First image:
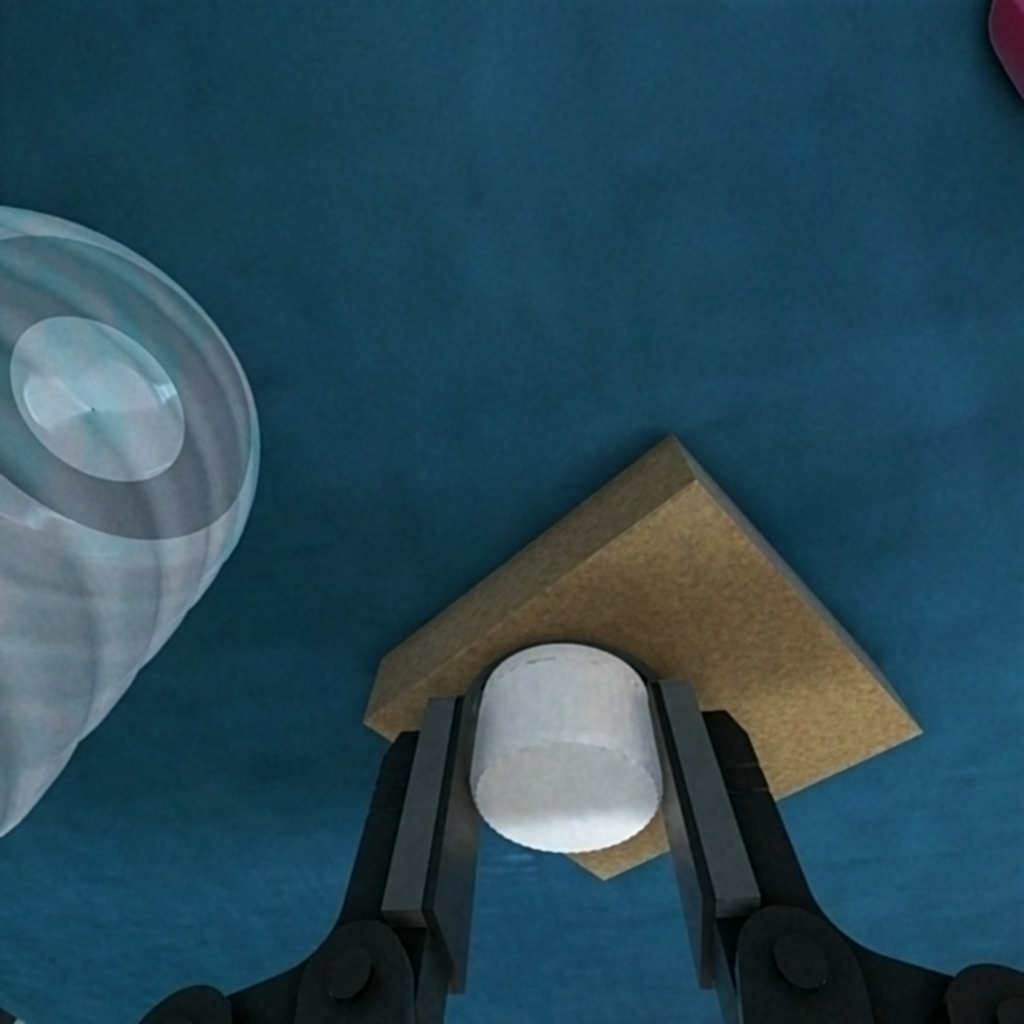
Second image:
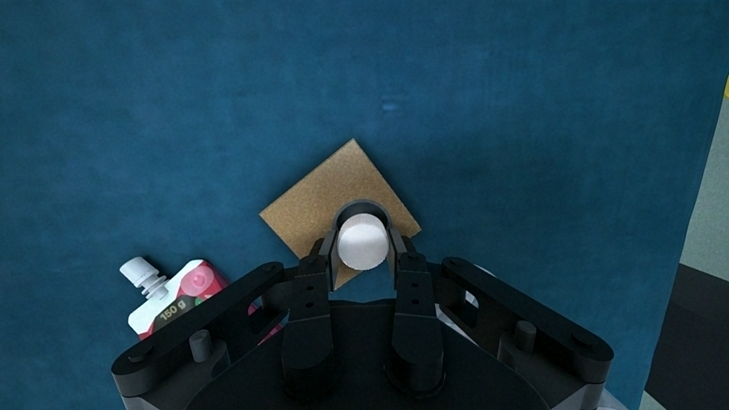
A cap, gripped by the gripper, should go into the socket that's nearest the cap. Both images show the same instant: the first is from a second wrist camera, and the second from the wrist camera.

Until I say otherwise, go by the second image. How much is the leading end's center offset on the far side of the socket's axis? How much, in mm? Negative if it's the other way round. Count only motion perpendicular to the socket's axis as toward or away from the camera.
5.1
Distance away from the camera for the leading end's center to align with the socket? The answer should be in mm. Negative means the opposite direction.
-5.1
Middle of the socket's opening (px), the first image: [565, 719]
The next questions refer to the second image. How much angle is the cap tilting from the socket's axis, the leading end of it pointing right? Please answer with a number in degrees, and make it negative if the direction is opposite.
-1
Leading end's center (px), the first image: [563, 704]
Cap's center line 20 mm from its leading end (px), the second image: [362, 247]
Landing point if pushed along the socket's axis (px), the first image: [563, 701]
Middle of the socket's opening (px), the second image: [362, 228]
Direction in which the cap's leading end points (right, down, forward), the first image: [0.04, -0.51, 0.86]
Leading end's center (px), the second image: [362, 235]
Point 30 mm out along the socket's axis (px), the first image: [575, 873]
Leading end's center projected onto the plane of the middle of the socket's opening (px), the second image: [362, 235]
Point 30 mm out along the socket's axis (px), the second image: [362, 246]
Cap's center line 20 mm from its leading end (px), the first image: [567, 800]
